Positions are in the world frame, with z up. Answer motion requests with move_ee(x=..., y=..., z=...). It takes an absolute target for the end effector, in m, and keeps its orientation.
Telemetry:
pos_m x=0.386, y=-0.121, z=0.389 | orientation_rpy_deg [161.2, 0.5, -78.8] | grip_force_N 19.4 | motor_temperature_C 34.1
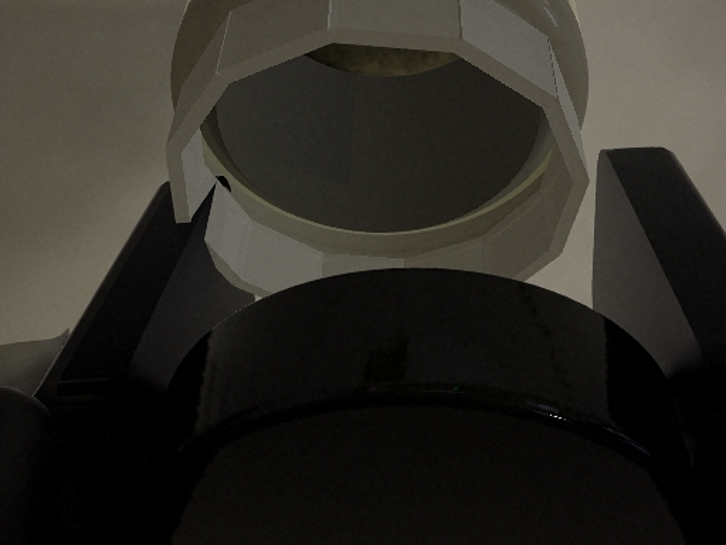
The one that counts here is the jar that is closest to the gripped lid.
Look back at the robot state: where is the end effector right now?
x=0.386, y=-0.121, z=0.389
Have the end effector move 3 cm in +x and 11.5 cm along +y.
move_ee(x=0.416, y=-0.006, z=0.389)
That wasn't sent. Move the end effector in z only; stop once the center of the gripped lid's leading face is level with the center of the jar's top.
move_ee(x=0.386, y=-0.121, z=0.370)
